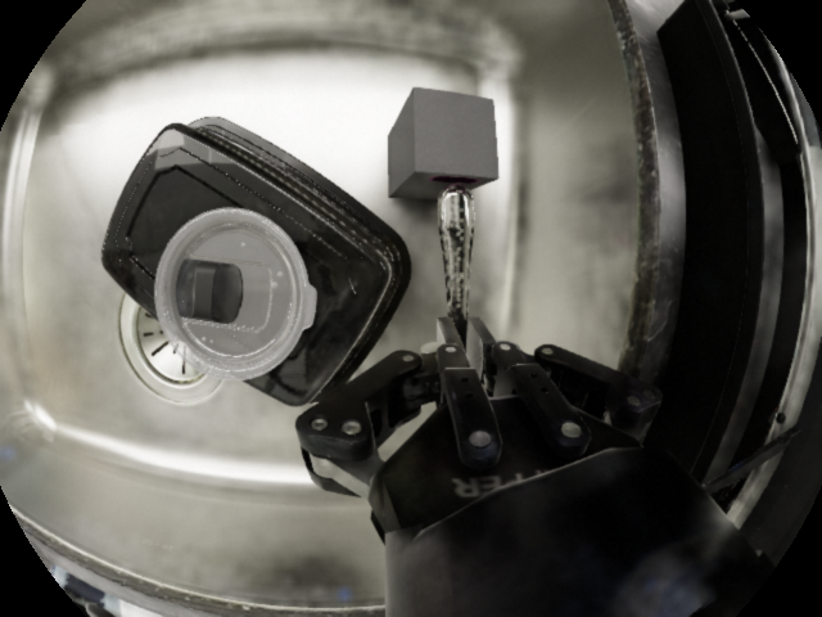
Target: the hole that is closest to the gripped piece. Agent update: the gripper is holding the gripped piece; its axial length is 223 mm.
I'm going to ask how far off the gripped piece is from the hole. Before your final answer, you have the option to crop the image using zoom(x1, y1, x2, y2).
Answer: zoom(370, 120, 550, 300)
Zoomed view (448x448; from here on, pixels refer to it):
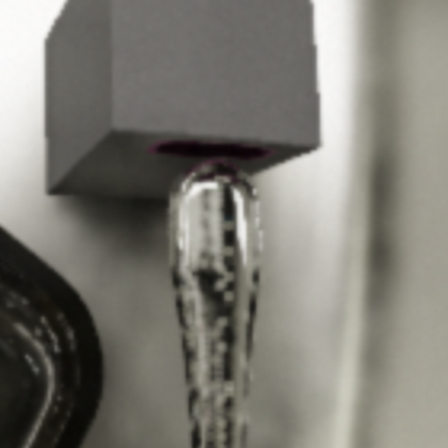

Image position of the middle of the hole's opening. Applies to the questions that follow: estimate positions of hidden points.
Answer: (212, 150)

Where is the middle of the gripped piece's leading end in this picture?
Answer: (213, 161)

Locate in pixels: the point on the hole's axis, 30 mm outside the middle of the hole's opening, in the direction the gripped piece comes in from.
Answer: (215, 288)

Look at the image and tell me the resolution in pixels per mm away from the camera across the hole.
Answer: 1.0

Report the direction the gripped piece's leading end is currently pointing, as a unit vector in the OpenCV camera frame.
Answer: [-0.03, -0.98, -0.20]

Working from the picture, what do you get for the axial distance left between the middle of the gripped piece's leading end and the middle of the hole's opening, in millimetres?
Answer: 2 mm

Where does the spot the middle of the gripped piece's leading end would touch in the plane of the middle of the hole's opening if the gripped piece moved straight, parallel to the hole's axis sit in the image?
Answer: (212, 154)

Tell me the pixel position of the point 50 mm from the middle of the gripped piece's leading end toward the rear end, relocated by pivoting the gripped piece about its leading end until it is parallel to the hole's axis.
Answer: (216, 388)

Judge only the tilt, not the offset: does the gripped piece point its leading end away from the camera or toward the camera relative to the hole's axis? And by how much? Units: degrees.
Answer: 0°

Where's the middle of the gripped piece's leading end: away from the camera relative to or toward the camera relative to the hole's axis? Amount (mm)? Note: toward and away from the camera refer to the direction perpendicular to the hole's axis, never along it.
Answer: Hard to tell from this view: probably between 3 mm toward and 11 mm away. I'd look again from closer, or from another side.
